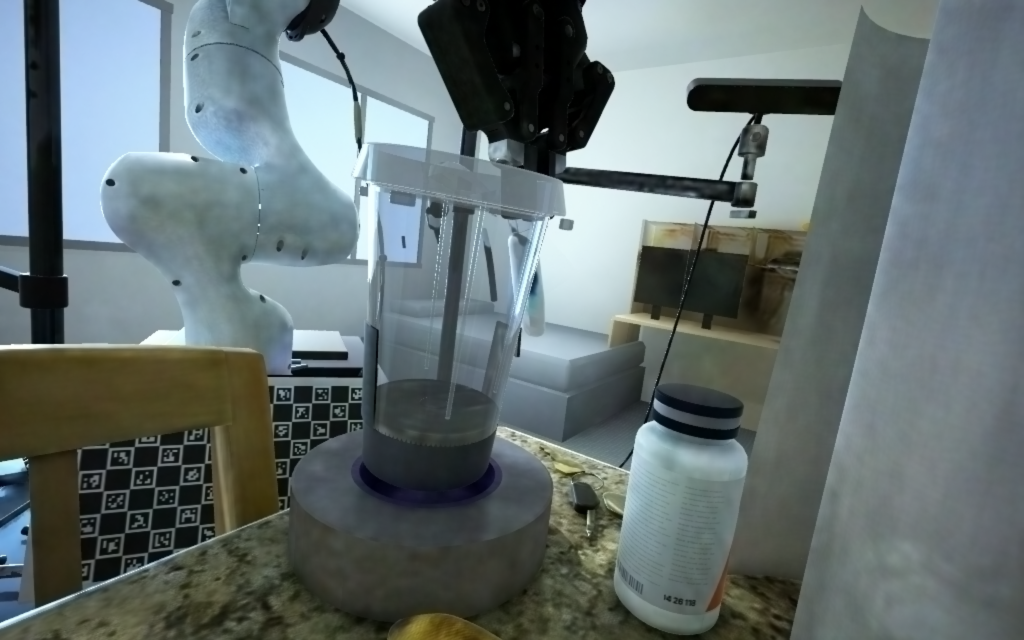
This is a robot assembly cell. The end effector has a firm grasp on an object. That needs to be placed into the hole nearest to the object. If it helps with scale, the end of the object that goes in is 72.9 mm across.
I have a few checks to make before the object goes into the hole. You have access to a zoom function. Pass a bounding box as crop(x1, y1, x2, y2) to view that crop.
crop(220, 20, 780, 580)
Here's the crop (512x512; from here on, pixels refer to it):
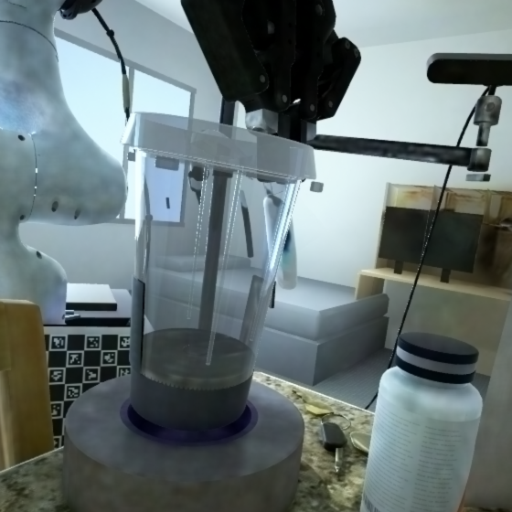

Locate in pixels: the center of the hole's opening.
(191, 410)

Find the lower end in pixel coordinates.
(188, 398)

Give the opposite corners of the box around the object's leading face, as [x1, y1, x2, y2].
[129, 372, 245, 432]

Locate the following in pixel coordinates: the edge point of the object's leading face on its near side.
(185, 432)

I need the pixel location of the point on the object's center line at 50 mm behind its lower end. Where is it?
(199, 322)

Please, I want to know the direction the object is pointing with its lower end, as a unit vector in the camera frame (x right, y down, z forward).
[-0.16, 0.96, 0.22]

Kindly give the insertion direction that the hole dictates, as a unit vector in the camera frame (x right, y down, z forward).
[-0.11, 0.98, 0.14]

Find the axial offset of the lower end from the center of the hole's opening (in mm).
6.2 mm

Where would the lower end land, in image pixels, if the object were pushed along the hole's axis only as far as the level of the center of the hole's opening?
(188, 408)

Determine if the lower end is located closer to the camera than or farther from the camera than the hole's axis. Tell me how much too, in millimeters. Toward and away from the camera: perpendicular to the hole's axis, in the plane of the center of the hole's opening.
Farther, 2.4 mm

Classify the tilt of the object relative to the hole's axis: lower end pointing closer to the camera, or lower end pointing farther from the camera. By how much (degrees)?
Farther, 5 deg
